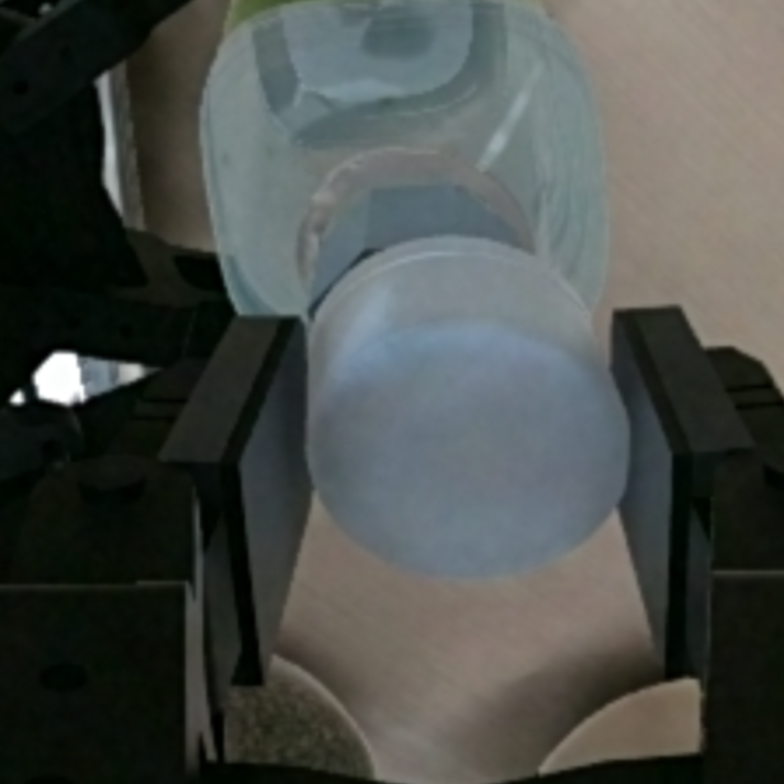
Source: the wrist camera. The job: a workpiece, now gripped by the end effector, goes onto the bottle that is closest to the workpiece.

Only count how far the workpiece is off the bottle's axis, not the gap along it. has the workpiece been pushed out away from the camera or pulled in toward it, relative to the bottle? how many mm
pulled in toward the camera, 3.8 mm
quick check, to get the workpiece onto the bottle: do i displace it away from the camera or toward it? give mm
away from the camera, 3.8 mm
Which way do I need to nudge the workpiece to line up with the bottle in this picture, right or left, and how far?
Left, 3.9 mm
